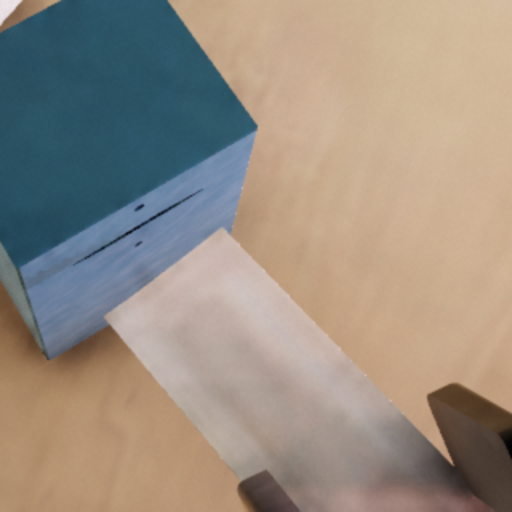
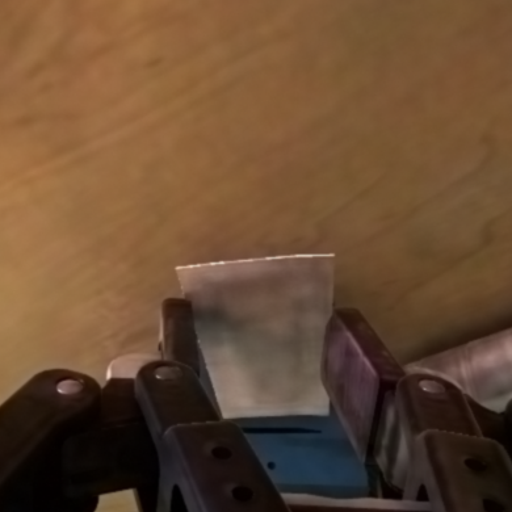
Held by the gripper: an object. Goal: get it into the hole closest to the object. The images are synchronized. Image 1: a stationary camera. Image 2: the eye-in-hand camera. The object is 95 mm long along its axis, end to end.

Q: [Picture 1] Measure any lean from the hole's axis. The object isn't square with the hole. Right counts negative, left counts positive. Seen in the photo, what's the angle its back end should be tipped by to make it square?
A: 8°
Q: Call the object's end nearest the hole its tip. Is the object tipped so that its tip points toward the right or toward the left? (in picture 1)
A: Its tip points toward the left.
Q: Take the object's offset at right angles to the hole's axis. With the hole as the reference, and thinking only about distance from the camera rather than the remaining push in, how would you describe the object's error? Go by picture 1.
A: Closer to the camera than the target
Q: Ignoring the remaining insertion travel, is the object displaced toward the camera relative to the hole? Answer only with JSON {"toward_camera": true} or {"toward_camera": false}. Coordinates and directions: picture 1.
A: {"toward_camera": true}
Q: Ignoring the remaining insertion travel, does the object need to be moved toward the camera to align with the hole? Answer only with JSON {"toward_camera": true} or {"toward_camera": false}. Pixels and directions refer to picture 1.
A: {"toward_camera": false}
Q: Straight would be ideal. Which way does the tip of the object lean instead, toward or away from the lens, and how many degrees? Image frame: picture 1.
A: Away from the lens, 12°
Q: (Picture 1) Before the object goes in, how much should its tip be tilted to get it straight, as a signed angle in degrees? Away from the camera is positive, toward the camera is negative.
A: -12°
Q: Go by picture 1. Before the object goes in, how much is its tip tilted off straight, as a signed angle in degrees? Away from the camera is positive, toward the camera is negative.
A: +12°
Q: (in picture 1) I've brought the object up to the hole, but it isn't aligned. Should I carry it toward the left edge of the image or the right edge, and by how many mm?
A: The right edge, 0.8 mm
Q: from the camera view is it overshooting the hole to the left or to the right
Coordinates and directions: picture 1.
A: to the left
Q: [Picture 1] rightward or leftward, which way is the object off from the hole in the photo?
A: leftward
